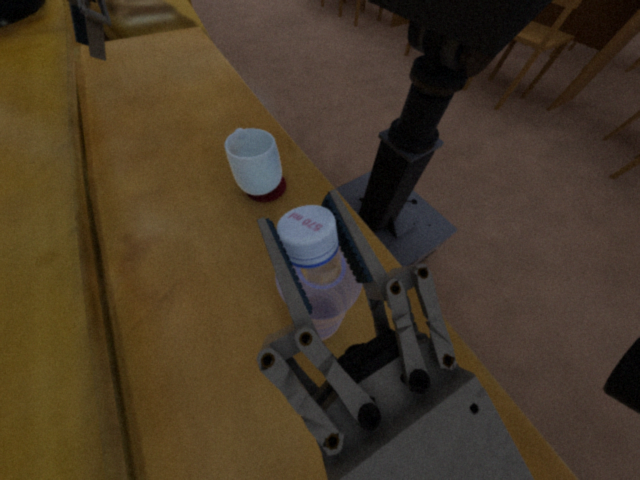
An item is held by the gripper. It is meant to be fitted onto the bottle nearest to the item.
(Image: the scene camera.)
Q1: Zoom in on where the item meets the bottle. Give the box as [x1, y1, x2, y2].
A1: [250, 190, 360, 300]
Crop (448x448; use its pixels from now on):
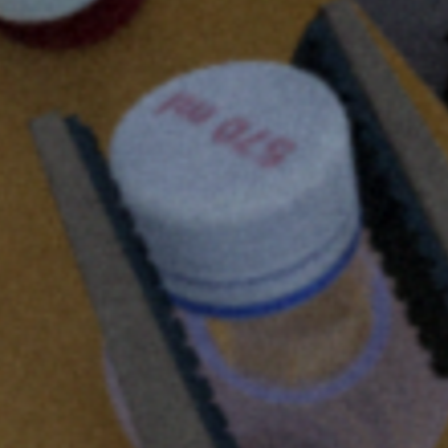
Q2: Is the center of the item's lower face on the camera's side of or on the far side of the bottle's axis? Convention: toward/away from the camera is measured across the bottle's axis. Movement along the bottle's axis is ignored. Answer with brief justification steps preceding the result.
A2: Bottom at (250, 233), bottle at (285, 267)
Gap along the axis ≈ 6.9 mm
Pushed straight on, it lands at (251, 253)
Its miss has a component of 14.5 px away from the camera
Scale that way ≈ 5.73 px/mm
Offset = 14.5 / 5.73 = 2.5 mm
=> Far side
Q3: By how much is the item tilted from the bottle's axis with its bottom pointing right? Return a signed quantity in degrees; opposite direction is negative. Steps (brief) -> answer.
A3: Bottom at (250, 233)
20 mm back along its center line: (225, 131)
If it were straight, that would be at (248, 163)
The difference has a component of 24.6 px left
At about 7.48 px/mm, that's 24.6 / 7.48 = 3.3 mm
Its top leans asin(3.3 / 20) = 9° that way, so its bottom points right
=> +9
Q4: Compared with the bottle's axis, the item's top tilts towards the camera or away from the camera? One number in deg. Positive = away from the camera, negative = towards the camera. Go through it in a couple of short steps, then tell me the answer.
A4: If it were straight, the item would be seen about 27° from end-on
It's seen about 45° from end-on
Its top leans 45 - 27 = 18° away from the camera, so its bottom points towards the camera
=> +18
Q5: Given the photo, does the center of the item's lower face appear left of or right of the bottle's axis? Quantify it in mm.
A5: 5.5 mm left
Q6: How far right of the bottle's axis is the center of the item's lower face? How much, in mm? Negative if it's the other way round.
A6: -5.5
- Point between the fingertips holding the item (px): (195, 92)
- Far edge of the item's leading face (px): (257, 159)
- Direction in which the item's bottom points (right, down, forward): [0.15, 0.71, 0.69]
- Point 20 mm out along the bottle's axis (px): (289, 206)
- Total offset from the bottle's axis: 6.0 mm
